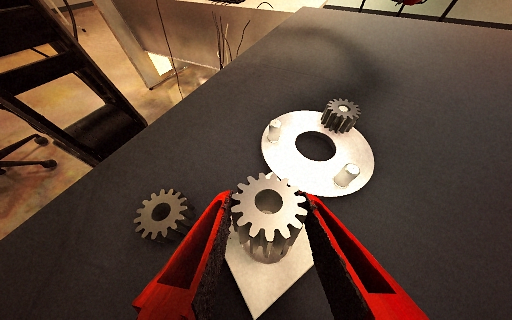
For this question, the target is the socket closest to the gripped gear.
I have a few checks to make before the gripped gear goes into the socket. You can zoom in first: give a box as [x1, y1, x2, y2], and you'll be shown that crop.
[200, 160, 330, 290]
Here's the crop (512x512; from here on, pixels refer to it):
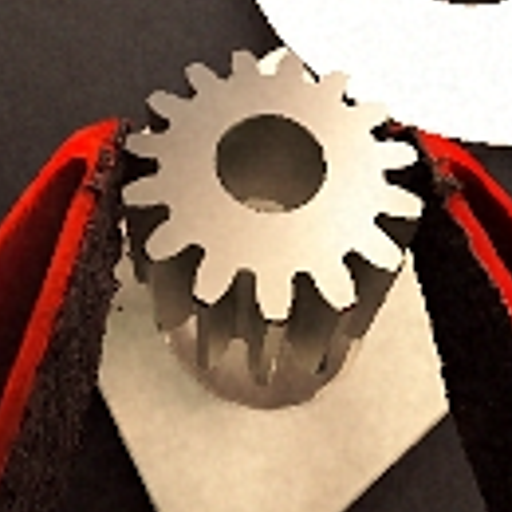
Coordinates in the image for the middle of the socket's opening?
(263, 278)
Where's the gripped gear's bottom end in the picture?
(259, 241)
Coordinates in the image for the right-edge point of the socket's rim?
(372, 278)
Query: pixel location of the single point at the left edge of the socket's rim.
(153, 278)
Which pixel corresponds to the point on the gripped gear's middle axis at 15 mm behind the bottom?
(265, 197)
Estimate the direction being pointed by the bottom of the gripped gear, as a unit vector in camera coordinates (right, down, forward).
[-0.02, 0.73, 0.69]
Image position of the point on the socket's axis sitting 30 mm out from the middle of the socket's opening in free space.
(274, 243)
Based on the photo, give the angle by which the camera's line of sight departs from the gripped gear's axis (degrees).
25
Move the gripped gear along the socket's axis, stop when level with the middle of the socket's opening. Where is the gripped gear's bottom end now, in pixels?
(251, 274)
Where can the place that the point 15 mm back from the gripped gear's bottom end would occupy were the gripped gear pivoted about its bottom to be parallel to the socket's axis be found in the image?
(264, 216)
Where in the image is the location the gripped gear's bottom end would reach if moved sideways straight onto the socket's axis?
(273, 246)
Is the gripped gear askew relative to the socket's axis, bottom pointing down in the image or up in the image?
down
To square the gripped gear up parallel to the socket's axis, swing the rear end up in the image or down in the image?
down
